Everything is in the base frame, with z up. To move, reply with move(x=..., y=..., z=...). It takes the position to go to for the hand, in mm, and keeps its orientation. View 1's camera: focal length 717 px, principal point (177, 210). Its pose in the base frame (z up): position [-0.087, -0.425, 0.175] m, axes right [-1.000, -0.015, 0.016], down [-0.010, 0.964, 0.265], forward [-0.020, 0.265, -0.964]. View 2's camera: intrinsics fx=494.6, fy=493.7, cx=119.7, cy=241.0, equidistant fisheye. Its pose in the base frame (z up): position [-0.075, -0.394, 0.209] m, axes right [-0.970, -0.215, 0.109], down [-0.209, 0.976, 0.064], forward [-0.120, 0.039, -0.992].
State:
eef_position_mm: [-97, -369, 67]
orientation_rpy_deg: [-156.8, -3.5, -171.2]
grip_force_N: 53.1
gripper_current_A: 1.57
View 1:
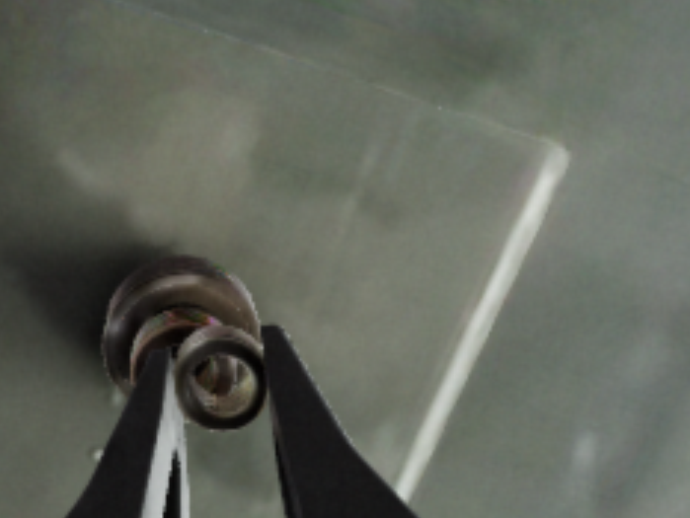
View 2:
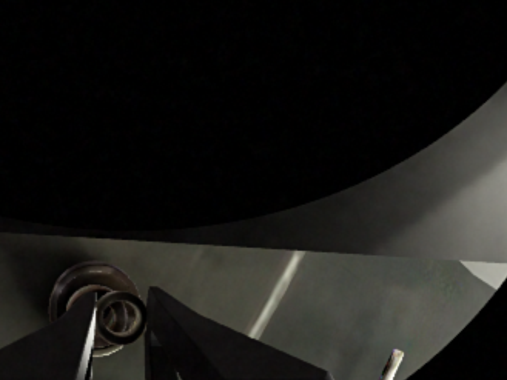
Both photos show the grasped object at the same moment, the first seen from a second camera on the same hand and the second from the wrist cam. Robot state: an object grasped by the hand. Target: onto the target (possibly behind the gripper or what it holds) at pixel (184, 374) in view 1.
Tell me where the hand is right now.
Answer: [-97, -369, 67]
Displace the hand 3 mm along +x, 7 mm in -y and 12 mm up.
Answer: move(x=-94, y=-376, z=79)
